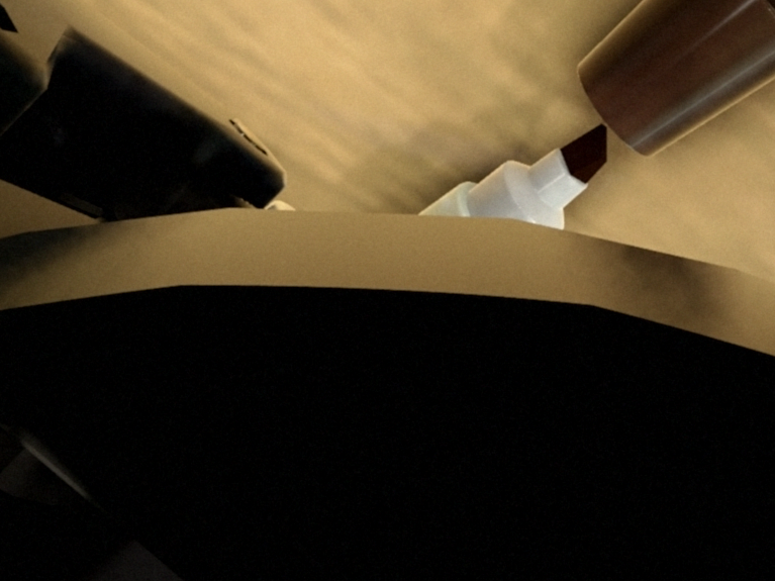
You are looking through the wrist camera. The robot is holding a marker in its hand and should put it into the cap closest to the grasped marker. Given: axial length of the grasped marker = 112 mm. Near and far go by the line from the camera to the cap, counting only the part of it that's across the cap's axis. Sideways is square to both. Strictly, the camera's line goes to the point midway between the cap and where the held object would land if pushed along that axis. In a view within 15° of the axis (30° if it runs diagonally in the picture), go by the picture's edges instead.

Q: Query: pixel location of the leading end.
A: (608, 135)
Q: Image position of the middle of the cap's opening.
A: (615, 110)
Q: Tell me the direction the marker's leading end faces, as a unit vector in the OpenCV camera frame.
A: [0.69, -0.54, -0.49]
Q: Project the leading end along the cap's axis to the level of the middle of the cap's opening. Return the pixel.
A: (625, 121)
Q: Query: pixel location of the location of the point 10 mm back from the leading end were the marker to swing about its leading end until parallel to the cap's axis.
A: (551, 179)
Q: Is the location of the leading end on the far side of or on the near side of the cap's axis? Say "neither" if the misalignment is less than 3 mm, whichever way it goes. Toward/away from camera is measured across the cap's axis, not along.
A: neither
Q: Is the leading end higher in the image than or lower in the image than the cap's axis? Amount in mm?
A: 2.0 mm lower
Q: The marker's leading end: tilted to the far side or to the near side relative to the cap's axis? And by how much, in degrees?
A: 0.2 degrees to the near side
